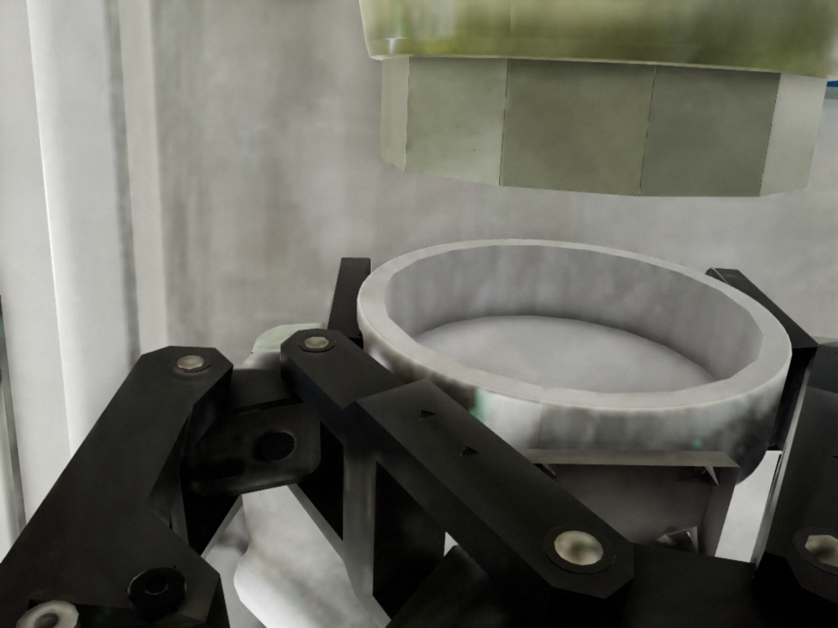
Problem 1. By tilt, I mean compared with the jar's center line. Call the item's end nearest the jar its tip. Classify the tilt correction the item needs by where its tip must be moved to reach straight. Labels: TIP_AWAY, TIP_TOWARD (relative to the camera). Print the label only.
TIP_AWAY
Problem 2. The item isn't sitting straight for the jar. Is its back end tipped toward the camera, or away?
Away
